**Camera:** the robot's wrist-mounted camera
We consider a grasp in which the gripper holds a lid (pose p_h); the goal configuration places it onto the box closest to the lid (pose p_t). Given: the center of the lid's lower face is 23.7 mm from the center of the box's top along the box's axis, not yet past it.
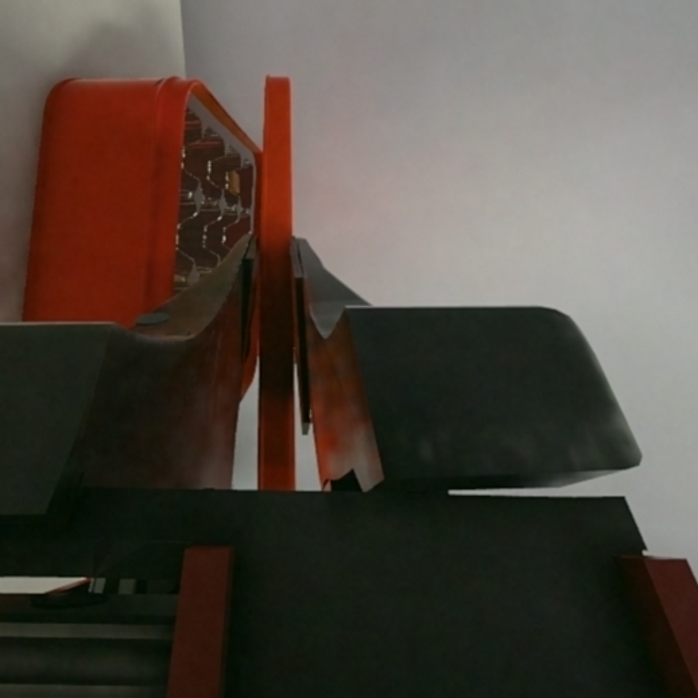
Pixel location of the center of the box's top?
(234, 273)
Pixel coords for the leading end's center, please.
(271, 288)
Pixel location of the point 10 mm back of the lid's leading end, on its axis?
(288, 288)
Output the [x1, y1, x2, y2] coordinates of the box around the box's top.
[150, 60, 268, 566]
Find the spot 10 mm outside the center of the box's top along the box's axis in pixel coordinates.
(250, 274)
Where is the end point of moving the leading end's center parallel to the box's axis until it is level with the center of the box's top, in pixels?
(233, 286)
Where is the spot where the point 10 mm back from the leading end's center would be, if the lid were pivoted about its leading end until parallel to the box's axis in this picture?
(288, 289)
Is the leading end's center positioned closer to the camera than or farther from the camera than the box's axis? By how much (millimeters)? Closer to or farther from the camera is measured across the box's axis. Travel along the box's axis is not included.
Can't tell exactly from this view: somewhere between 8.0 mm closer and 6.0 mm farther. A closer look or another angle would help.
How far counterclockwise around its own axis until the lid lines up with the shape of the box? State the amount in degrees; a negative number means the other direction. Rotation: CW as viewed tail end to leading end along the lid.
18
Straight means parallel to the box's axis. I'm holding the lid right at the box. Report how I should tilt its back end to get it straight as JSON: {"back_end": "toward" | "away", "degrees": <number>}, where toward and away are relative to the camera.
{"back_end": "toward", "degrees": 7}
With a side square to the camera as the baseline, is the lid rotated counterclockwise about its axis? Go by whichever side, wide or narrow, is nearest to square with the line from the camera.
No
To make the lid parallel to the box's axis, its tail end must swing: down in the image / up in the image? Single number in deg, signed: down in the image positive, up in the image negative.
4
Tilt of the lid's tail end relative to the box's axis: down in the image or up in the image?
Up
